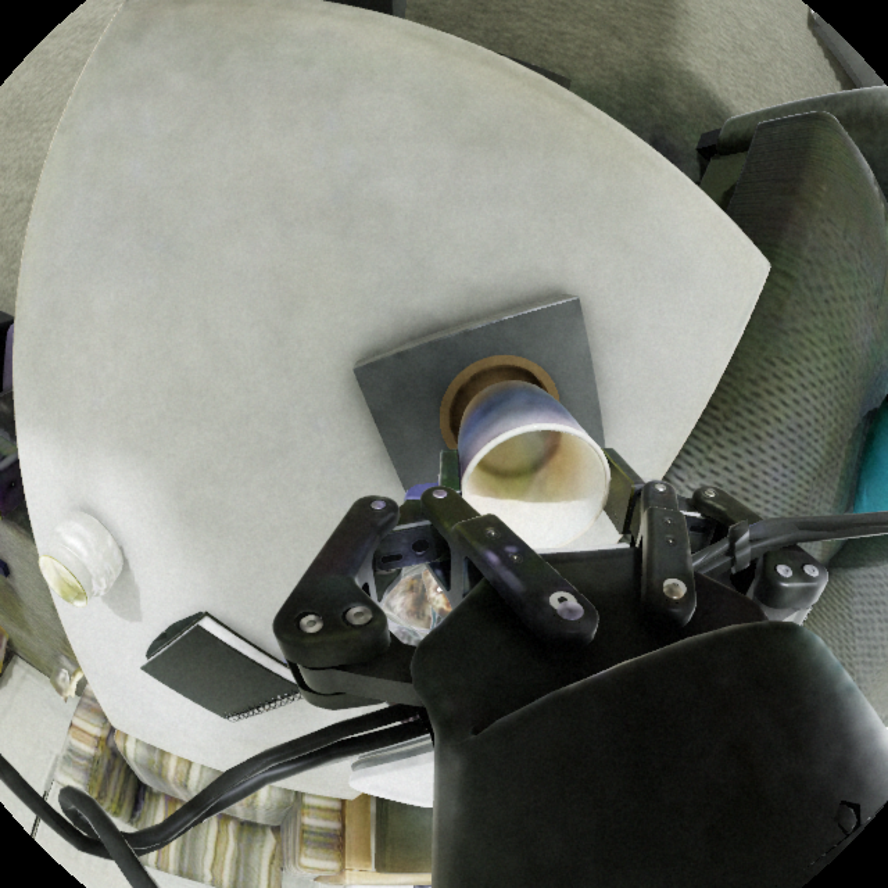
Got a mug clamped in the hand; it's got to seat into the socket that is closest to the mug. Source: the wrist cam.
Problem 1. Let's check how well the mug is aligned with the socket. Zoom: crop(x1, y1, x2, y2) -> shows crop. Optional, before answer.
crop(380, 310, 620, 550)
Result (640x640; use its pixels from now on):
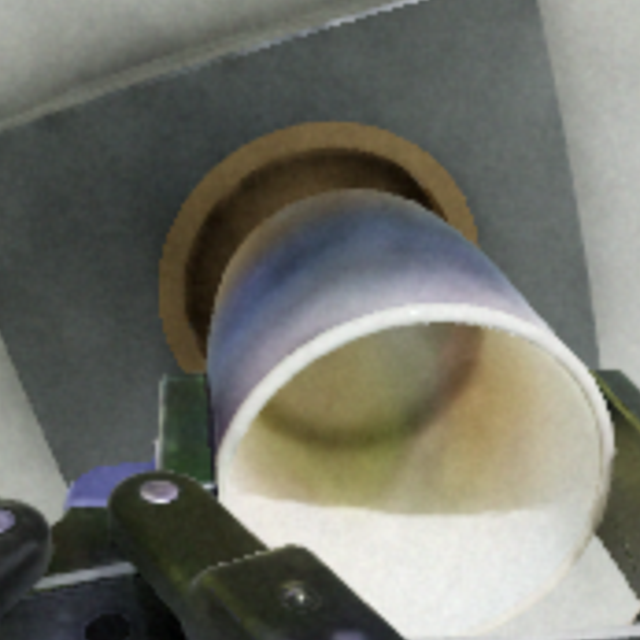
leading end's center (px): [347, 315]
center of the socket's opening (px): [324, 285]
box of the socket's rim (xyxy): [183, 147, 457, 410]
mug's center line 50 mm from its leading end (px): [397, 444]
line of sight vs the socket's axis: 25°
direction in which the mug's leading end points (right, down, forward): [-0.01, -0.44, 0.90]
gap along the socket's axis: 19.2 mm
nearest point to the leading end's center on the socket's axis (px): [346, 319]
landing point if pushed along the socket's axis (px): [326, 281]
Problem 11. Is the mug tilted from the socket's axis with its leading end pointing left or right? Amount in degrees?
right, 5°
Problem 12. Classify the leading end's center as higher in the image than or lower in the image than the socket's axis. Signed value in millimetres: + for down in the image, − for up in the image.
-0.9
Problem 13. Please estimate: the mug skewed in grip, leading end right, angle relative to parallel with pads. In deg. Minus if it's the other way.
0
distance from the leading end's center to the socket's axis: 0.9 mm
